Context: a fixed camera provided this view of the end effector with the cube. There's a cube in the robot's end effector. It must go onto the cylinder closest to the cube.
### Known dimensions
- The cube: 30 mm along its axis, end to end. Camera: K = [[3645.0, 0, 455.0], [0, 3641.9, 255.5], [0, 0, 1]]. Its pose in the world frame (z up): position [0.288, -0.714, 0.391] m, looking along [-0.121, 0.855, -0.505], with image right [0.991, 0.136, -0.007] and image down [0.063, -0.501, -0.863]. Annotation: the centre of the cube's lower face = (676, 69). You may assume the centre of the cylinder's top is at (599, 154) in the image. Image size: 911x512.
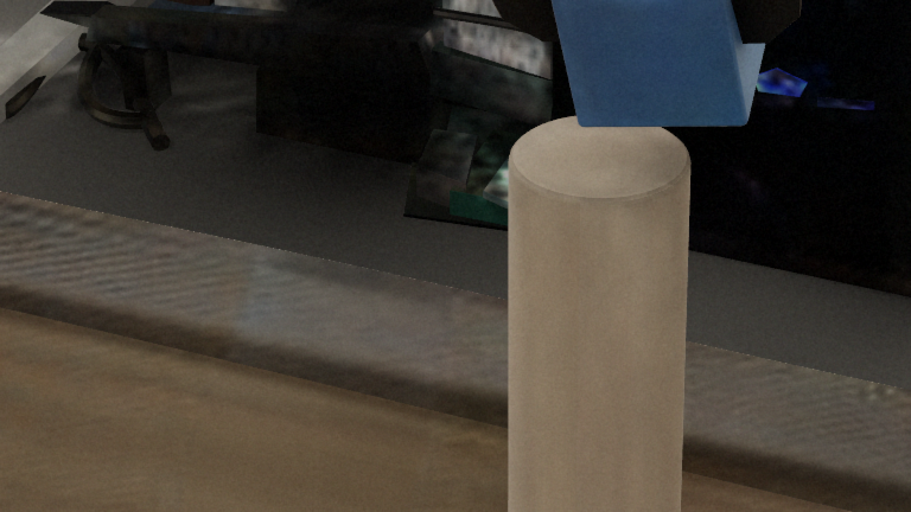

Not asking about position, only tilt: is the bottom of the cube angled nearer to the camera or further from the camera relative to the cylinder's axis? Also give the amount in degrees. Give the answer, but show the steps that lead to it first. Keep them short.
If it were straight, the cube would be seen about 63° from end-on
It's seen about 51° from end-on
Its upper end leans 63 - 51 = 12° nearer to the camera, so its bottom points further from the camera
Answer: 12 deg further

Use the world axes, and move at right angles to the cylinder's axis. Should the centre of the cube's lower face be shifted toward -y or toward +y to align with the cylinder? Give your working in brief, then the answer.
Move to the right ≈ -12.1 mm, along [1.00, 0.08, 0.00]
Move further from the camera ≈ 8.4 mm, along [-0.08, 1.00, 0.00]
y: -12.1 × 0.08 + 8.4 × 1.0 = 7.4 mm
Answer: +y

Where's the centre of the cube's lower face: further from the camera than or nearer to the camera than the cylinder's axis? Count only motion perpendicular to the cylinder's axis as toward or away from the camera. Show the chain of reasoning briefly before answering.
Bottom at (676, 69), cylinder at (599, 154)
Gap along the axis ≈ 20.1 mm
Pushed straight on, it lands at (673, 181)
Its miss has a component of 25.2 px nearer to the camera
Scale that way ≈ 2.99 px/mm
Offset = 25.2 / 2.99 = 8.4 mm
Answer: Nearer

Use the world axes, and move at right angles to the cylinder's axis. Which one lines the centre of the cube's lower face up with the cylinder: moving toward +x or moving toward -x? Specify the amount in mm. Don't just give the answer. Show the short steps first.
Move to the right ≈ -12.1 mm, along [1.00, 0.08, 0.00]
Move further from the camera ≈ 8.4 mm, along [-0.08, 1.00, 0.00]
x: -12.1 × 1.0 + 8.4 × -0.08 = -12.8 mm
Answer: 12.8 mm -x

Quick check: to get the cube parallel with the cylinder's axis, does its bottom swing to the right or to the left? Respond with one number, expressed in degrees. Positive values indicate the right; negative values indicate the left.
-10

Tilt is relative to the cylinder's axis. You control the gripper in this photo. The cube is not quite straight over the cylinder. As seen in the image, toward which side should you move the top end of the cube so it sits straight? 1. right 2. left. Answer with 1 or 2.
1

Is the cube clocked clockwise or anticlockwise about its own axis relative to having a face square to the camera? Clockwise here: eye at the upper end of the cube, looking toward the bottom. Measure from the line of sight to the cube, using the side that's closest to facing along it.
Clockwise

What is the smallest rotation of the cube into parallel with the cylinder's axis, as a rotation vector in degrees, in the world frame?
[-13, 9, 0]

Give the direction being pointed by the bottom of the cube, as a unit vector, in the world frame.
[0.15, 0.22, -0.96]

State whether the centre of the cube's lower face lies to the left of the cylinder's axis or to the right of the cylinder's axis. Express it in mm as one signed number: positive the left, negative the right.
-12.1
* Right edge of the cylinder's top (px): (691, 156)
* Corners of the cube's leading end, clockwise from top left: (609, 13), (774, 11), (747, 128), (577, 129)
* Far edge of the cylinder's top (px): (601, 111)
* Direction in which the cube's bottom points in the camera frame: [0.19, 0.73, 0.66]
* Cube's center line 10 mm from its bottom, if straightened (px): (678, 12)
